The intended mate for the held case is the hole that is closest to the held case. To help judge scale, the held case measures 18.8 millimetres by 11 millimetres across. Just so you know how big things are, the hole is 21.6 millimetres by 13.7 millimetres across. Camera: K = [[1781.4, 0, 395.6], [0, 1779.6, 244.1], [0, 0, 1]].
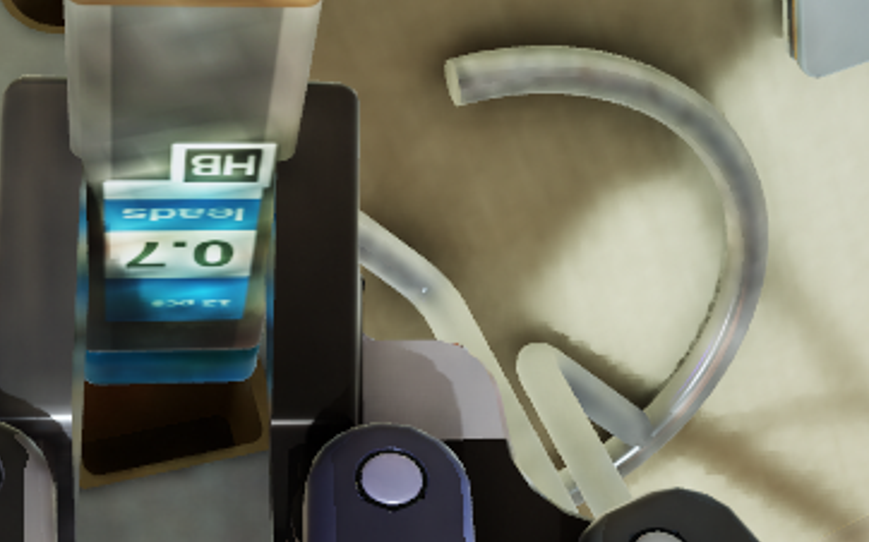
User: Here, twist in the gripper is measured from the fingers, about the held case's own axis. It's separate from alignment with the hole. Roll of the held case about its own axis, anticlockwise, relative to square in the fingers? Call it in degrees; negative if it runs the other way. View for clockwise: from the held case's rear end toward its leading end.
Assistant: 2
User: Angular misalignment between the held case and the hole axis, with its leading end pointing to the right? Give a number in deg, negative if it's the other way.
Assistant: 0
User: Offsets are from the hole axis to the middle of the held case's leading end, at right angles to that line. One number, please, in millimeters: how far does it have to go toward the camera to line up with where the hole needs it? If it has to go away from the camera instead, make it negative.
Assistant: -1.6 mm
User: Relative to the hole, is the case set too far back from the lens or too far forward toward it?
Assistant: Too far forward toward the lens, 1.6 mm.
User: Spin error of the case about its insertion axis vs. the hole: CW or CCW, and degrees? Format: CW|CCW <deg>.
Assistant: CW 11
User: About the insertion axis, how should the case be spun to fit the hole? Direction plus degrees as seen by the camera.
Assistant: CCW 11°
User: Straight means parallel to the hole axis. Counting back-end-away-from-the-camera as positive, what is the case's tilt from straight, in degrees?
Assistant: -2 degrees
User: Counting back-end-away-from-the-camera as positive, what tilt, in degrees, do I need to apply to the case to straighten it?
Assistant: 2 degrees
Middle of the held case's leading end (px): (167, 342)
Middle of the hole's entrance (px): (164, 406)
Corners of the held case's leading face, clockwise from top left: (79, 298), (250, 296), (254, 385), (80, 390)
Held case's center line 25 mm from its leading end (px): (174, 236)
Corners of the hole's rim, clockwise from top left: (62, 373), (238, 338), (266, 440), (86, 478)
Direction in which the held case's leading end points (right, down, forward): [-0.14, 0.46, 0.88]
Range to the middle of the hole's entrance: 21.5 cm
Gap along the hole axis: 20.8 mm
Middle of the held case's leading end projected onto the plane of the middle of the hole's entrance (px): (161, 418)
